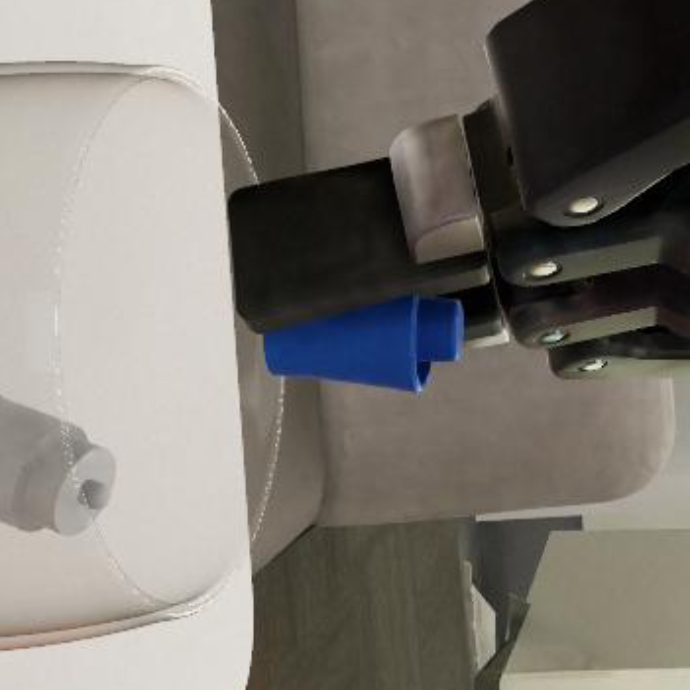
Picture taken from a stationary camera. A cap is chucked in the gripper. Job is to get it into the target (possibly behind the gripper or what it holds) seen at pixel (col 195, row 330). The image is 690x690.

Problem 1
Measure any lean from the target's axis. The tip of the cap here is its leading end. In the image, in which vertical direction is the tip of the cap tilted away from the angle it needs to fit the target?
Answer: Up
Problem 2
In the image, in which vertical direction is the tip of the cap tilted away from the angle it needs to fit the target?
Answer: Up
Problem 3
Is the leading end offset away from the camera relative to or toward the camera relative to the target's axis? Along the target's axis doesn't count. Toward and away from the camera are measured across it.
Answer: away
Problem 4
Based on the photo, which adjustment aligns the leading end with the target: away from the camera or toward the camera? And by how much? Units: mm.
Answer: toward, 5.2 mm
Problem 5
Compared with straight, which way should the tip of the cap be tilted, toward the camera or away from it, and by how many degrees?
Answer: Away from the camera, 3°
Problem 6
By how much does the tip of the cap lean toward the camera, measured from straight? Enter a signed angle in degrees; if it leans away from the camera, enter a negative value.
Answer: 3°
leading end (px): (278, 324)
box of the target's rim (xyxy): [61, 77, 281, 605]
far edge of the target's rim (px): (281, 323)
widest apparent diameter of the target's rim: 528 px
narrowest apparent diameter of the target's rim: 220 px
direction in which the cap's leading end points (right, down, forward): [-0.99, -0.02, 0.10]
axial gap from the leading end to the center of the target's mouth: 11.3 mm
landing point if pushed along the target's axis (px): (209, 330)
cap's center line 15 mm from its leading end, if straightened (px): (372, 316)
